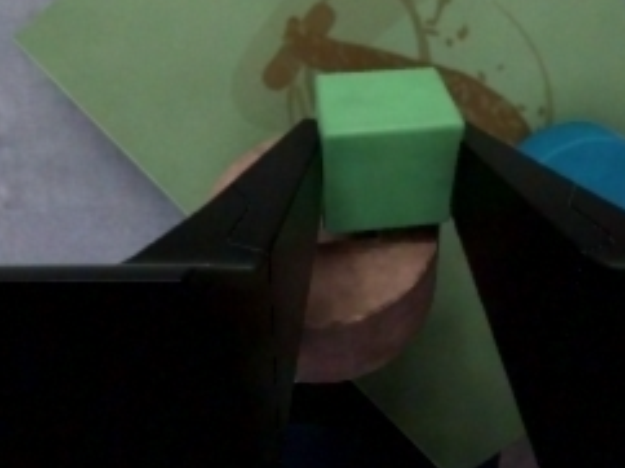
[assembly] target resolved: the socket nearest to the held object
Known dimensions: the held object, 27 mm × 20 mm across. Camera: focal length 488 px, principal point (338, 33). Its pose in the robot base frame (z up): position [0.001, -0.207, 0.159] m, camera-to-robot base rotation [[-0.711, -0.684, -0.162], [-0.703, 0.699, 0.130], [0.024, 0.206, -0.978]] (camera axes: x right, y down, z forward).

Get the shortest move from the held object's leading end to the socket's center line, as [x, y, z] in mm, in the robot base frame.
[10.5, 9.4, -4.9]
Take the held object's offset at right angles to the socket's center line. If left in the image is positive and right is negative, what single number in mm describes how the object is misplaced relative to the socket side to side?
-14.0 mm
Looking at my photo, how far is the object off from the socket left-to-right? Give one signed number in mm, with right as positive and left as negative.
+14.0 mm
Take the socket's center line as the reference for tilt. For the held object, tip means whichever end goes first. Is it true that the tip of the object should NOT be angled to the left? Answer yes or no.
yes
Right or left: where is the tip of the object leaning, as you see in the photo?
left
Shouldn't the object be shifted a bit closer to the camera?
No
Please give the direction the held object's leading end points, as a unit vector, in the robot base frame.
[-0.68, 0.68, -0.29]
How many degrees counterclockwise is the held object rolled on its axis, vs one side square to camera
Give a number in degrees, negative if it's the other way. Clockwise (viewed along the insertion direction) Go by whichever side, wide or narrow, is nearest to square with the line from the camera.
13
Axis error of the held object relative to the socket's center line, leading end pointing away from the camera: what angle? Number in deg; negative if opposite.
-1
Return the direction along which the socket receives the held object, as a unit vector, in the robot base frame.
[-0.71, 0.63, -0.31]
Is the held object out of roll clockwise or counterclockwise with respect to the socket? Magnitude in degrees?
Counterclockwise, 4°
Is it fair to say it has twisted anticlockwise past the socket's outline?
Yes
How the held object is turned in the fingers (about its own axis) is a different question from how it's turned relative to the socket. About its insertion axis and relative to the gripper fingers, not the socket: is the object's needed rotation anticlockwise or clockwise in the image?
clockwise
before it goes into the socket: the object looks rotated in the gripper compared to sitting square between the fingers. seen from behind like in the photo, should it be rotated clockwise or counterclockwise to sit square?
clockwise
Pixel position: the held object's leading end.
(379, 194)
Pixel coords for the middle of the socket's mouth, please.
(319, 205)
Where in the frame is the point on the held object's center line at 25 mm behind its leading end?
(384, 104)
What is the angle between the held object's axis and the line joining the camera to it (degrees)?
43°
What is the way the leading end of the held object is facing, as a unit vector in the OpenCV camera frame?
[0.00, 0.88, 0.48]
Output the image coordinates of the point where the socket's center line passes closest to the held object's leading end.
(317, 180)
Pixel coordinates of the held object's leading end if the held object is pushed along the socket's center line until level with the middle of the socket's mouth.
(379, 218)
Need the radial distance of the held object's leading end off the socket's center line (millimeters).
14.9 mm
